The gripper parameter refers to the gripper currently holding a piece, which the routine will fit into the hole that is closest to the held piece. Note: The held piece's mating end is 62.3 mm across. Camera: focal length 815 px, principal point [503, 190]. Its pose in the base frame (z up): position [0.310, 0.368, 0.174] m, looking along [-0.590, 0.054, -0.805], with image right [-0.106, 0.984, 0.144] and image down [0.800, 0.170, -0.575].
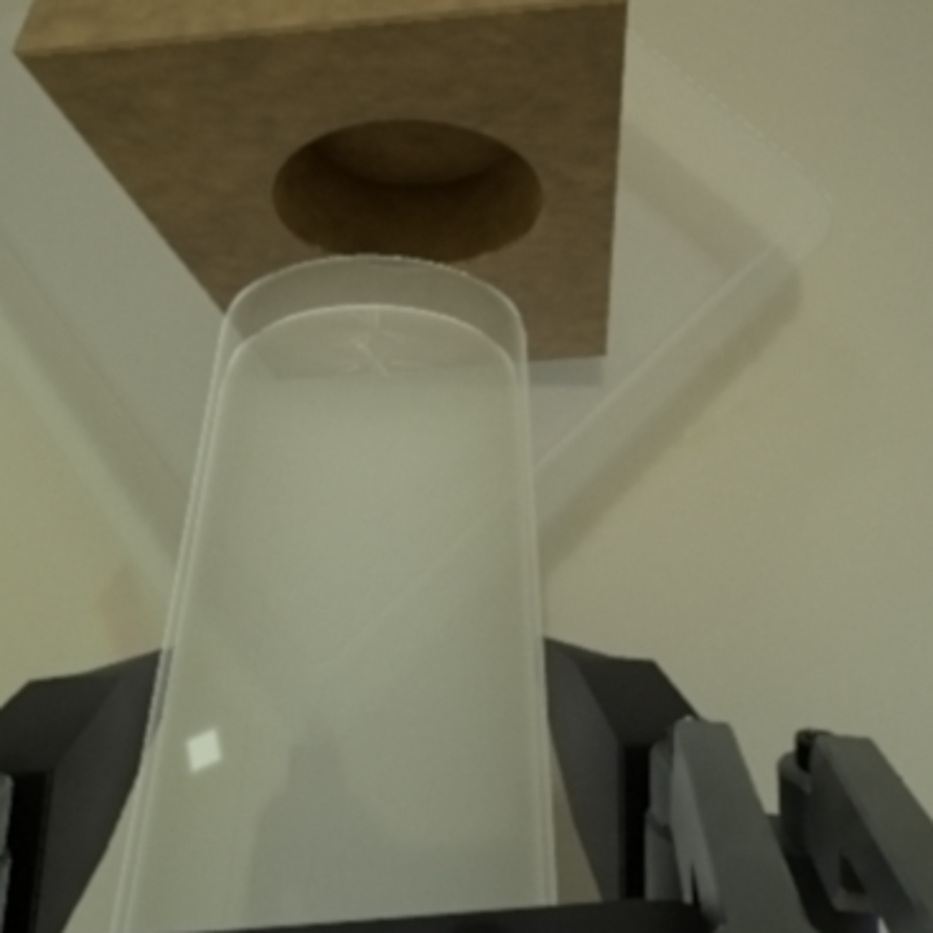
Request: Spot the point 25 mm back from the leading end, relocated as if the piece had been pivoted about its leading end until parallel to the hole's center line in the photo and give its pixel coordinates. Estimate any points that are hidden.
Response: [372, 440]
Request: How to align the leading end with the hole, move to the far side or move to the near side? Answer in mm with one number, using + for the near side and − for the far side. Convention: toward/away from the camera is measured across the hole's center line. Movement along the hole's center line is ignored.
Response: -8.7
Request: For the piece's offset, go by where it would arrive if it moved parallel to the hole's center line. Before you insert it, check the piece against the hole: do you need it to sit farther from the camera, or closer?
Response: Farther
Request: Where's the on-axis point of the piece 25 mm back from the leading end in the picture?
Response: [371, 440]
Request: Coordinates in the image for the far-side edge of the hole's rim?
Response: [406, 272]
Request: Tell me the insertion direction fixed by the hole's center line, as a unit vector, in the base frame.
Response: [-0.99, -0.15, 0.00]
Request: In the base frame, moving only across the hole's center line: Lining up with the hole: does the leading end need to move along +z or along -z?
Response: -z
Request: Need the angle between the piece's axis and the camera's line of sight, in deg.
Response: 63
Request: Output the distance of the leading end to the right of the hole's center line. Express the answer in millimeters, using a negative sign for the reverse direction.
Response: -6.3
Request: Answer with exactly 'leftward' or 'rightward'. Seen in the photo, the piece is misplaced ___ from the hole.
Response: leftward
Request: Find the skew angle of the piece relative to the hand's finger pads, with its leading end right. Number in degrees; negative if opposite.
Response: 0
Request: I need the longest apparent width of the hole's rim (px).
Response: 271
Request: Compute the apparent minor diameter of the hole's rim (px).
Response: 152
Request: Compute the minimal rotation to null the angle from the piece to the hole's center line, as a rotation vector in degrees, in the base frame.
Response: [0, 1, 1]
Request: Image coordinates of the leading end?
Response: [378, 323]
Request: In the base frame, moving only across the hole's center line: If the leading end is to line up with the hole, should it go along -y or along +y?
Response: +y
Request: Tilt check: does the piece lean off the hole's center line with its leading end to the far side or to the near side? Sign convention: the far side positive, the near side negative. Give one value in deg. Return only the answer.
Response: +1
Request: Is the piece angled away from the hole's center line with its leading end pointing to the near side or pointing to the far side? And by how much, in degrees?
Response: 1° to the far side
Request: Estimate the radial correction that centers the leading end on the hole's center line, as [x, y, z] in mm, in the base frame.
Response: [-1.0, 6.4, -8.6]
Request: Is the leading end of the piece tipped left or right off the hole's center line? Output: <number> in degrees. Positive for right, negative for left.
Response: +1
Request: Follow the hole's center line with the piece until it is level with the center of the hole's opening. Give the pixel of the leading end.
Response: [384, 184]
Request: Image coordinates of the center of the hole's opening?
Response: [409, 205]
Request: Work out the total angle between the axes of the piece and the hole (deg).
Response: 1
